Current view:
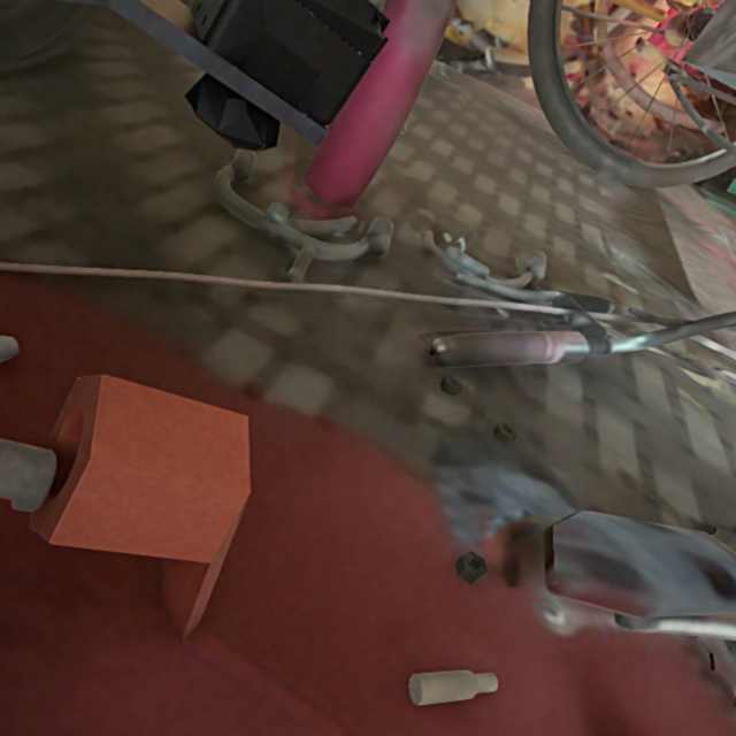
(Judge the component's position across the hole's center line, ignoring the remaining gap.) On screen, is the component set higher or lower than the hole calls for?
lower
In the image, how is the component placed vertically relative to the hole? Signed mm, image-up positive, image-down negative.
-8.1 mm
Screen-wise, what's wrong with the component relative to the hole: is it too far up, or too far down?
It's too far down on the screen.
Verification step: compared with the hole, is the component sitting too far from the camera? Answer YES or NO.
YES
